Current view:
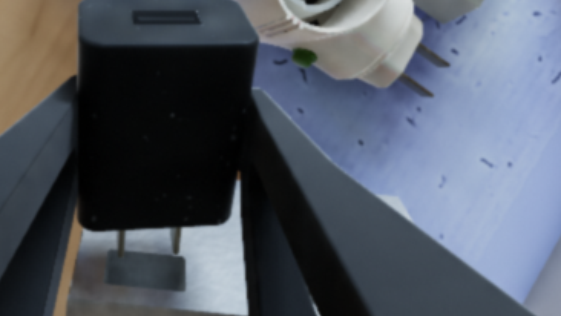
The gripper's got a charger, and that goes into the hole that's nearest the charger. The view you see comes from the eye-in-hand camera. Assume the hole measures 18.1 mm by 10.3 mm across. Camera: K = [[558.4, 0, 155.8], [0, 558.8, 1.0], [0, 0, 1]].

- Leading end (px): (147, 246)
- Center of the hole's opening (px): (145, 269)
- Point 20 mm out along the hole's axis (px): (154, 194)
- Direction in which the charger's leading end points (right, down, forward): [-0.07, 0.90, 0.42]
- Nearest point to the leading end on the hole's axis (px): (146, 261)

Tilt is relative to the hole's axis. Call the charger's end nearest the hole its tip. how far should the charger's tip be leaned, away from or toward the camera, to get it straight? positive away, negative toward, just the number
-7°

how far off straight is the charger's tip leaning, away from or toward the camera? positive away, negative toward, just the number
+7°

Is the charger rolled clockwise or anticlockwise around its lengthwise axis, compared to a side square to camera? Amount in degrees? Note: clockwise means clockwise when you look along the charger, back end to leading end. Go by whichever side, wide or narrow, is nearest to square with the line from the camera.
Anticlockwise, 10°

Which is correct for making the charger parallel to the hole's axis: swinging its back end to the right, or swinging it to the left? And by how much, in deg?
Right, 1°

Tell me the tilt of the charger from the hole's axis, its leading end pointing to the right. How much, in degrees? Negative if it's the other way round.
1

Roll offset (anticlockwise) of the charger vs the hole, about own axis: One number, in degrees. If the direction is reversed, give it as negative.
9

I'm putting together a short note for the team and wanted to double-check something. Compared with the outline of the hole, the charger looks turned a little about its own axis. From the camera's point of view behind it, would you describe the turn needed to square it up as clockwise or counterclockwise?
Clockwise

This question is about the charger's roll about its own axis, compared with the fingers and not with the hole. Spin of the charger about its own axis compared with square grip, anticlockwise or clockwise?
Anticlockwise

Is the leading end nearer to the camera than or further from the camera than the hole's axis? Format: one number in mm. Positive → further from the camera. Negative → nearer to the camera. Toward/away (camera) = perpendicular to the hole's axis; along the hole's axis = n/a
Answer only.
4.8

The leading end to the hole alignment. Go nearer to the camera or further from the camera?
Nearer
